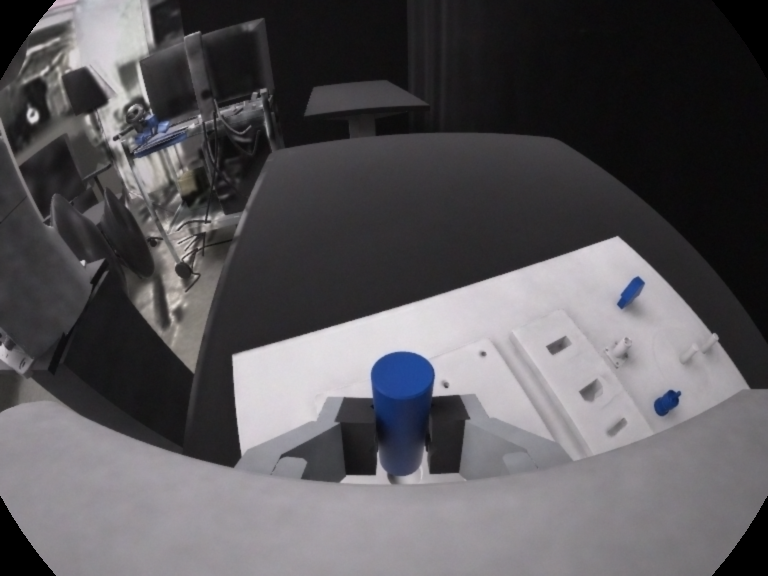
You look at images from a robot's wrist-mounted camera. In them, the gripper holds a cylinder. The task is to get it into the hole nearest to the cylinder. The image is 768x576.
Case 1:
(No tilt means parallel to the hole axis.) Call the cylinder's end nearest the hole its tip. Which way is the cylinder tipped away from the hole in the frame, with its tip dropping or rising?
dropping

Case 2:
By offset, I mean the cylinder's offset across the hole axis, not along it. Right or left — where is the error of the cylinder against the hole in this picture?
Left

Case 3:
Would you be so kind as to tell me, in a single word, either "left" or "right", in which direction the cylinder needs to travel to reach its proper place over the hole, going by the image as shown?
right

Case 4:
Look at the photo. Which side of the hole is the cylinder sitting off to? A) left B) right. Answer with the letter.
A
